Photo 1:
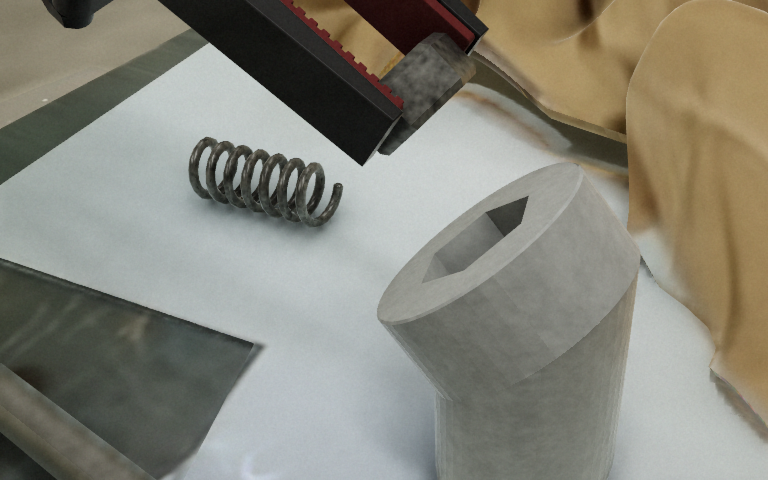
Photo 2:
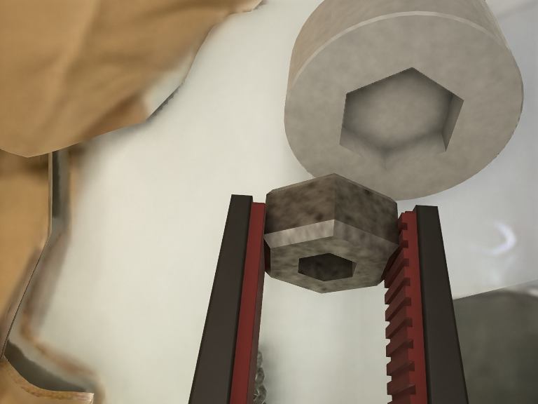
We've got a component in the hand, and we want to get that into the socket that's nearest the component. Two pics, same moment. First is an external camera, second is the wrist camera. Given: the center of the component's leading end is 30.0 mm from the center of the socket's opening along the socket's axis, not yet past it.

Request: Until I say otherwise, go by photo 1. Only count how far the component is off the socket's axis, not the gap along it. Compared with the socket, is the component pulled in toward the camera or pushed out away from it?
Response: Pushed out
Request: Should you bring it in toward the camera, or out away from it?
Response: In toward the camera
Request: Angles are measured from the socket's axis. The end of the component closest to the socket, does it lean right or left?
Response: It leans right.
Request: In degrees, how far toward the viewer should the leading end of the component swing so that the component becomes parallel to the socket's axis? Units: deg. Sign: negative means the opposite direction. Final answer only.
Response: -7
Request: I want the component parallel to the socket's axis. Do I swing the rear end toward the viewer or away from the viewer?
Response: Toward
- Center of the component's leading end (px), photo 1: (432, 114)
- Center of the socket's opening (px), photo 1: (475, 239)
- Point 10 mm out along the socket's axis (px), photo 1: (452, 209)
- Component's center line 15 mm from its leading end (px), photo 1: (393, 72)
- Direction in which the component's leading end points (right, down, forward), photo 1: [0.69, 0.72, 0.07]
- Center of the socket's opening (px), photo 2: (398, 123)
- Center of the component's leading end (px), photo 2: (327, 211)
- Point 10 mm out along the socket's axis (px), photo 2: (401, 146)
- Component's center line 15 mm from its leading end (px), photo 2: (326, 266)
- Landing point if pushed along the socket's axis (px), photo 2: (329, 135)
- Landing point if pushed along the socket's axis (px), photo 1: (499, 202)
